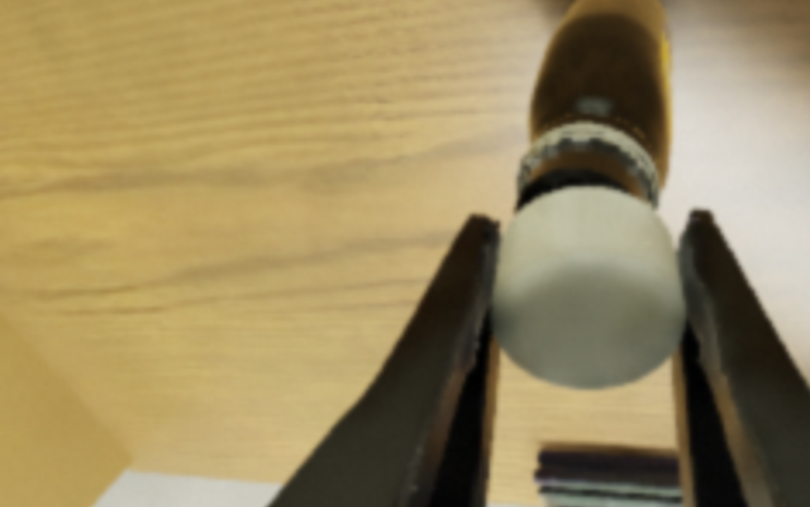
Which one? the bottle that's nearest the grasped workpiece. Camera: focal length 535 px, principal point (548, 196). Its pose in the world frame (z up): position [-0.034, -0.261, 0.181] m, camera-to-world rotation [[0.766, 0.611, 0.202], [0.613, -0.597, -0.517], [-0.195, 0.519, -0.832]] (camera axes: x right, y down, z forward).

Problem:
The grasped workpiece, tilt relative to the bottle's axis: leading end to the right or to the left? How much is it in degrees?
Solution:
8° left

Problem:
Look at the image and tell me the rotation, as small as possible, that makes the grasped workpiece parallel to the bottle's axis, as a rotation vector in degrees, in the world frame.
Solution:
[5, -7, 0]

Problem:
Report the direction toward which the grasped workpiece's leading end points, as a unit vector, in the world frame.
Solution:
[-0.12, -0.09, -0.99]

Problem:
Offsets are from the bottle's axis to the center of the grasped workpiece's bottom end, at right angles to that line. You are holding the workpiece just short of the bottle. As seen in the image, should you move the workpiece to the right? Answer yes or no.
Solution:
No

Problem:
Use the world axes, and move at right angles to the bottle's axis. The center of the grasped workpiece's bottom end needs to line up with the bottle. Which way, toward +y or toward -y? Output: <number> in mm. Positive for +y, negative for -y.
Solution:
-1.5

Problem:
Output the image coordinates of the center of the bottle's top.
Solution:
(577, 227)

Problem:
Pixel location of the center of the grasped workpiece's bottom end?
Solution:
(586, 260)

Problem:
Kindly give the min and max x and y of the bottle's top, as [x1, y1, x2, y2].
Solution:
[513, 169, 643, 279]

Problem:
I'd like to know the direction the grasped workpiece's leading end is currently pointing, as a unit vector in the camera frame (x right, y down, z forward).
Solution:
[0.05, -0.54, 0.84]

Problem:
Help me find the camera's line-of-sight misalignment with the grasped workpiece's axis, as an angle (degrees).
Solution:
39

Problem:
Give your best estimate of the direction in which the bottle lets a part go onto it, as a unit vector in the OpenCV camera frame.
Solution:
[0.20, -0.52, 0.83]

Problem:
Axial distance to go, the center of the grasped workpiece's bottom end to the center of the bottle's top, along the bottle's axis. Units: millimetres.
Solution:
8.6 mm

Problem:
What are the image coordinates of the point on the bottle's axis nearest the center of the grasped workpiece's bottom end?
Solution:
(569, 256)

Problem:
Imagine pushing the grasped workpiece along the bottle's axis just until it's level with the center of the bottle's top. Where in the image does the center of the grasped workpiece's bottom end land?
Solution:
(592, 231)
